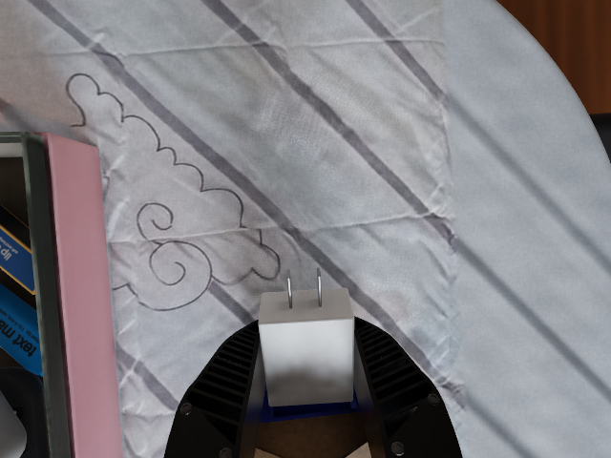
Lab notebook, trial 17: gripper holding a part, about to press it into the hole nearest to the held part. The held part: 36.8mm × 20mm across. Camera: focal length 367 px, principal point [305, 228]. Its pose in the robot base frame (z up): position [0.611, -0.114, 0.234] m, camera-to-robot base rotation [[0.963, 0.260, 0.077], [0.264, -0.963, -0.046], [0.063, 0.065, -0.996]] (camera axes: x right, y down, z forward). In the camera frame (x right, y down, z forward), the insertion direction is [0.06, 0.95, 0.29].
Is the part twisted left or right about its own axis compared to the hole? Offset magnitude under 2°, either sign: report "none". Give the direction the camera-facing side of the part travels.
left
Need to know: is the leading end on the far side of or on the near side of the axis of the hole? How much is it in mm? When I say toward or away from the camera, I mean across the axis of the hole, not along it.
0 mm
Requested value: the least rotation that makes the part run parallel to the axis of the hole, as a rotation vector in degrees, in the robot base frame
[-9, -3, 0]
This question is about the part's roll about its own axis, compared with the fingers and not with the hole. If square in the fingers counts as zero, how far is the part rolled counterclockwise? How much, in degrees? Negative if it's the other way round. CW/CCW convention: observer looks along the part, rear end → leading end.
1
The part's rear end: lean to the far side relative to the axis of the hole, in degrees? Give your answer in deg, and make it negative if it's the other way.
-9
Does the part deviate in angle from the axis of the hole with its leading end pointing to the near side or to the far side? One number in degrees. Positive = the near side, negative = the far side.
-9
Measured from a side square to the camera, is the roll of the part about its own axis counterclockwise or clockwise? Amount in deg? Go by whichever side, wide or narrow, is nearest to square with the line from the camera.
0°
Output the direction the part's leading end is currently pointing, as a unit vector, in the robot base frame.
[0.31, -0.87, -0.38]
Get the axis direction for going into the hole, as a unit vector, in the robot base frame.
[0.33, -0.92, -0.23]
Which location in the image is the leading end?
[310, 386]
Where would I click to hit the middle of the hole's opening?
[311, 395]
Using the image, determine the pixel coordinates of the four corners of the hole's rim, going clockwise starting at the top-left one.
[271, 383], [348, 375], [357, 407], [270, 417]
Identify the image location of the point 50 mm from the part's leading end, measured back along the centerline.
[305, 297]
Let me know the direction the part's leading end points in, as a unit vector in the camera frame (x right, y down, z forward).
[0.05, 0.90, 0.44]
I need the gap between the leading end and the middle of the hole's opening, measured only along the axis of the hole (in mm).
5 mm
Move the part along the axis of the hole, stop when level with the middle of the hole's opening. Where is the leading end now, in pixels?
[310, 395]
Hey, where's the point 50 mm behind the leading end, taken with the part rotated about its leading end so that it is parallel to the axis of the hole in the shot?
[303, 287]
